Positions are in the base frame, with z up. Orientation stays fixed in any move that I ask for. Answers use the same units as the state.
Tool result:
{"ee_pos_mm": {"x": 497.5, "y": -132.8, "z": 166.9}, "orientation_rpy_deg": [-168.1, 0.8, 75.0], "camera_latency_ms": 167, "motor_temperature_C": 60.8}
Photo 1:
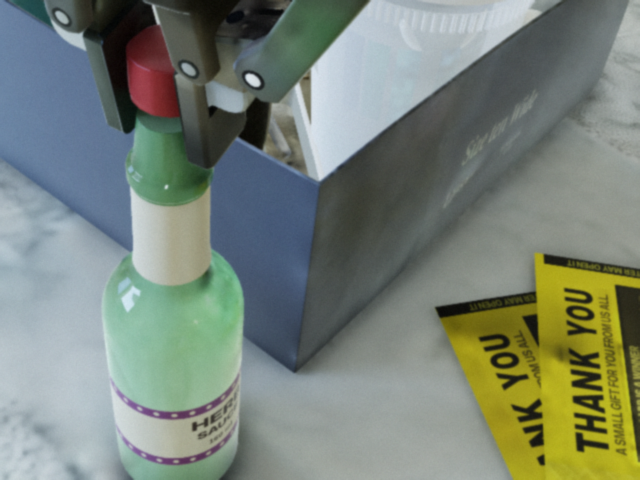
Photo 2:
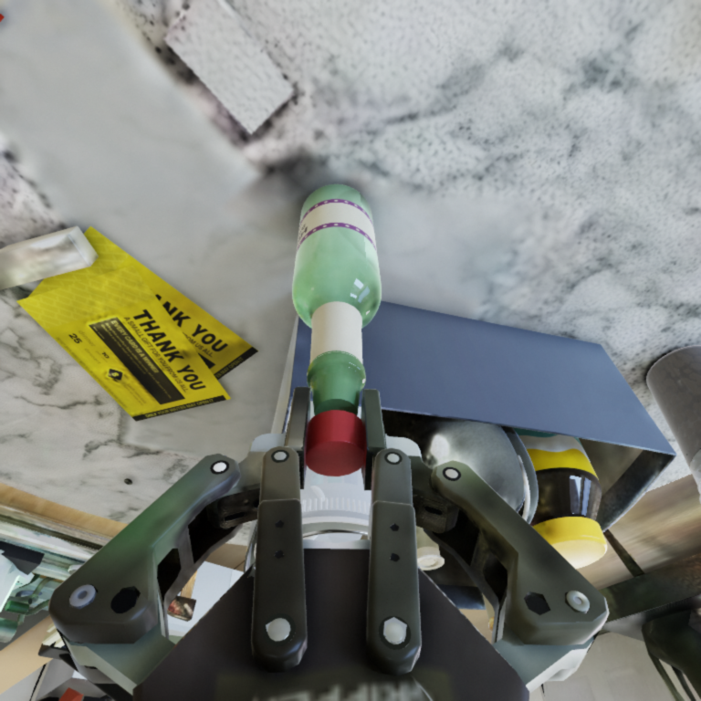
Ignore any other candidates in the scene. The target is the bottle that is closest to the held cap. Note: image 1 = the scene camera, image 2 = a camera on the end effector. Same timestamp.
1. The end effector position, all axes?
{"x": 497.5, "y": -132.8, "z": 166.9}
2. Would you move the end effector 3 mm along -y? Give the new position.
{"x": 497.5, "y": -135.8, "z": 166.9}
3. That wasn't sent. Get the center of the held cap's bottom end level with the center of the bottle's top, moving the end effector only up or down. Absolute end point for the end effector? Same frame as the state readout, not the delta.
{"x": 497.5, "y": -132.8, "z": 160.7}
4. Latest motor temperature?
60.8 C
